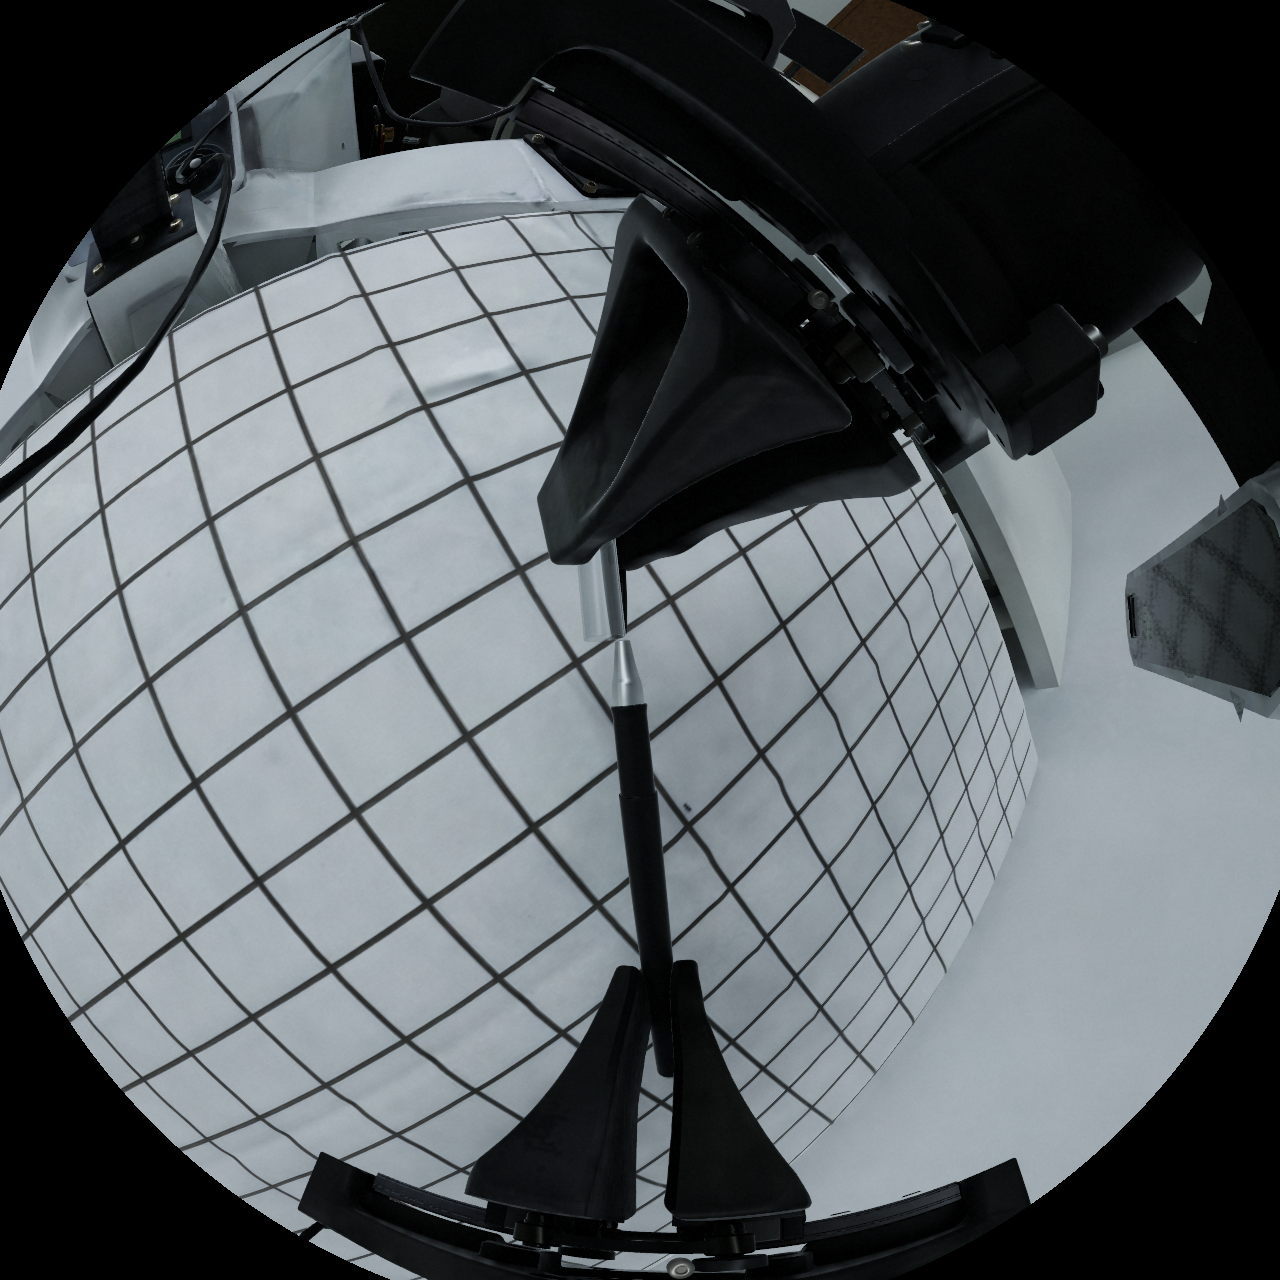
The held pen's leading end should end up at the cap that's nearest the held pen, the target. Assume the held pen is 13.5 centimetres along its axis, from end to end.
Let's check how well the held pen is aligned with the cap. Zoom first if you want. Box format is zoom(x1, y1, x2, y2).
zoom(540, 600, 690, 750)
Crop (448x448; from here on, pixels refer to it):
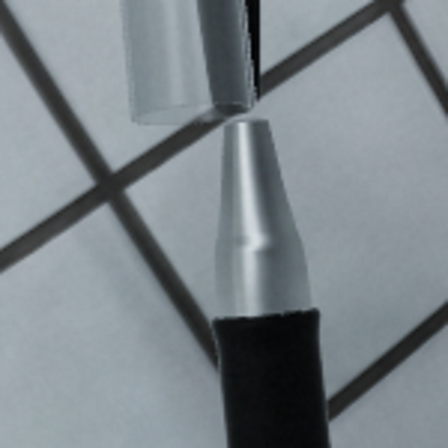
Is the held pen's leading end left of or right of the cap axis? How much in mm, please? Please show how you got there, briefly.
Leading end at (245, 119), cap at (193, 114)
Gap along the axis ≈ 0.5 mm
Pushed straight in, it lands at (244, 113)
Its miss has a component of 51.7 px right
Scale that way ≈ 12.86 px/mm
Offset = 51.7 / 12.86 = 4.0 mm
Final answer: Right, 4.0 mm
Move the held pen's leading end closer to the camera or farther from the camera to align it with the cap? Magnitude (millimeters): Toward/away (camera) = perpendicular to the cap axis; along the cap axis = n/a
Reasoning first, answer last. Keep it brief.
Leading end at (245, 119), cap at (193, 114)
Gap along the axis ≈ 0.5 mm
Pushed straight in, it lands at (244, 113)
Its miss has a component of 4.3 px farther from the camera
Scale that way ≈ 1.86 px/mm
Offset = 4.3 / 1.86 = 2.3 mm
Final answer: Closer, 2.3 mm
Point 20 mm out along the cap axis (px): (220, 374)
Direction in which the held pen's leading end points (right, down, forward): [-0.10, -0.99, 0.06]
